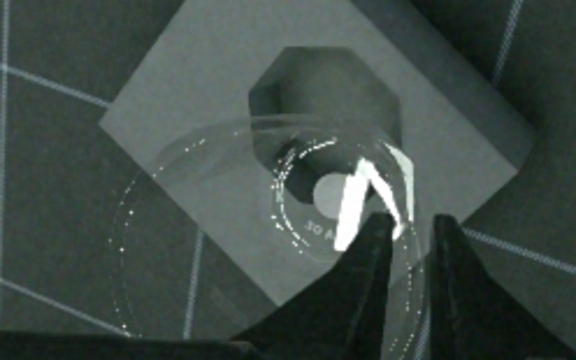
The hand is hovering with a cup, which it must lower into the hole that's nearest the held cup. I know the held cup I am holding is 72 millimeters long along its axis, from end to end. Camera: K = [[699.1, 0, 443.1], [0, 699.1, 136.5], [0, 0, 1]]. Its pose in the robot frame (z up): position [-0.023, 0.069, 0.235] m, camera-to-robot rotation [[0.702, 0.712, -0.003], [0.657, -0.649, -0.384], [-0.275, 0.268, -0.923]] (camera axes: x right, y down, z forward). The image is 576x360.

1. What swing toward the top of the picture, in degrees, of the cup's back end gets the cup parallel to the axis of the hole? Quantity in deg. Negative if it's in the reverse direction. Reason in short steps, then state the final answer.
Leading end at (341, 191)
50 mm back along its center line: (294, 242)
If it were straight, that would be at (254, 264)
The difference has a component of 24.0 px toward the top of the picture
At about 3.96 px/mm, that's 24.0 / 3.96 = 6.1 mm
Its back end leans asin(6.1 / 50) = 7° that way, so its leading end points toward the bottom of the picture
Answer: -7

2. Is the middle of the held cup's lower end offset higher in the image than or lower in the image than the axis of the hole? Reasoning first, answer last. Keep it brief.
Leading end at (341, 191), hole at (323, 128)
Gap along the axis ≈ 12.0 mm
Pushed straight in, it lands at (357, 178)
Its miss has a component of 46.7 px toward the bottom of the picture
Scale that way ≈ 3.04 px/mm
Offset = 46.7 / 3.04 = 15.4 mm
Answer: lower

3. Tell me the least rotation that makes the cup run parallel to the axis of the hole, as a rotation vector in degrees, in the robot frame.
[13, -4, 0]

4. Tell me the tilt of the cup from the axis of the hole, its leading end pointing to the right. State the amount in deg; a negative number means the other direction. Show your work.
Leading end at (341, 191)
50 mm back along its center line: (294, 242)
If it were straight, that would be at (254, 264)
The difference has a component of 39.6 px to the right
At about 3.91 px/mm, that's 39.6 / 3.91 = 10.1 mm
Its back end leans asin(10.1 / 50) = 12° that way, so its leading end points to the left
Answer: -12

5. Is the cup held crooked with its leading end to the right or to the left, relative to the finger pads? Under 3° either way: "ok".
right

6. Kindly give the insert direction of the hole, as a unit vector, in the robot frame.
[0.00, 0.00, -1.00]

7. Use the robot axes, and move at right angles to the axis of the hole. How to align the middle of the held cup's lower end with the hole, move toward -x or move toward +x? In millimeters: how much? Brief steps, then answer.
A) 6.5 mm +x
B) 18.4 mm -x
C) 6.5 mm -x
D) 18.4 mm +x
Move to the right ≈ -10.9 mm, along [0.73, 0.68, 0.00]
Move toward the bottom of the picture ≈ -15.4 mm, along [0.68, -0.73, 0.00]
x: -10.9 × 0.73 + -15.4 × 0.68 = -18.4 mm
Answer: B

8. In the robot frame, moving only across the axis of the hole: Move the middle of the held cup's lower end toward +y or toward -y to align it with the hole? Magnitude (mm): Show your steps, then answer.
Move to the right ≈ -10.9 mm, along [0.73, 0.68, 0.00]
Move toward the bottom of the picture ≈ -15.4 mm, along [0.68, -0.73, 0.00]
y: -10.9 × 0.68 + -15.4 × -0.73 = 3.8 mm
Answer: +y, 3.8 mm

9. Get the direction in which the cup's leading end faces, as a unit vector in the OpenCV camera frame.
[0.07, -0.16, 0.98]
